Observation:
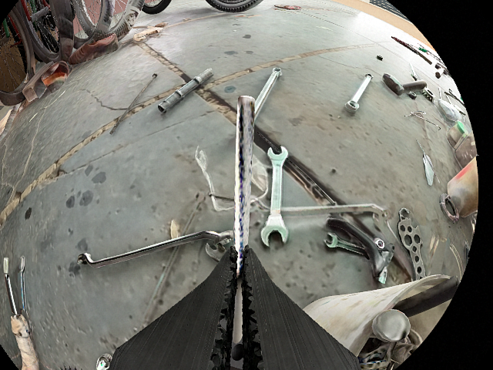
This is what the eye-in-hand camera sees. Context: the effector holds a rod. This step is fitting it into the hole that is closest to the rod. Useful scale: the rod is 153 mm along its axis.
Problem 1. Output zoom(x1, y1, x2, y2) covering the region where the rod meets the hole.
zoom(190, 270, 290, 370)
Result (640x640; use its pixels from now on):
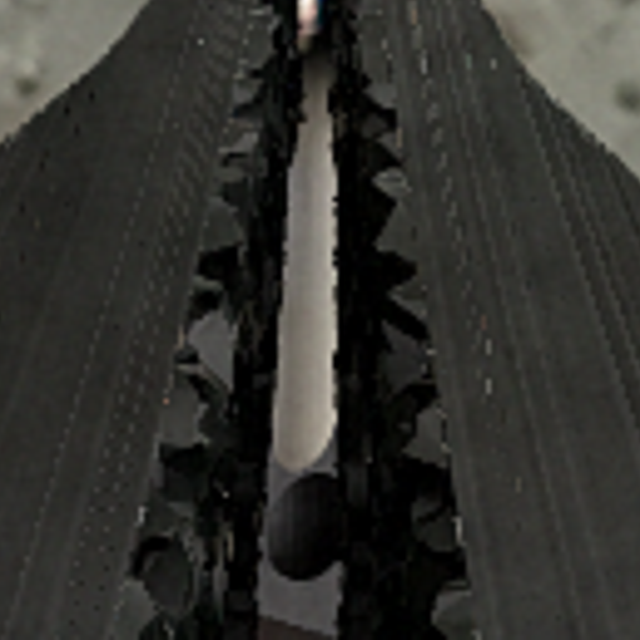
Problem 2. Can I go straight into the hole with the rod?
No. Move the rod 3.4 mm closer to the camera. Then push it straight in.
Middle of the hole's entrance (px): x=310, y=525
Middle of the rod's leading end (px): x=304, y=430
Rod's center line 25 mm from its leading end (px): x=308, y=316
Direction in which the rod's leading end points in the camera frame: [-0.04, 0.96, 0.29]
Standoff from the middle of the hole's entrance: 21.0 mm
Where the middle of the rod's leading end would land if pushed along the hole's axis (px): x=304, y=504
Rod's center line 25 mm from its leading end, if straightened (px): x=305, y=317
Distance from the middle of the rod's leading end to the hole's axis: 3.5 mm
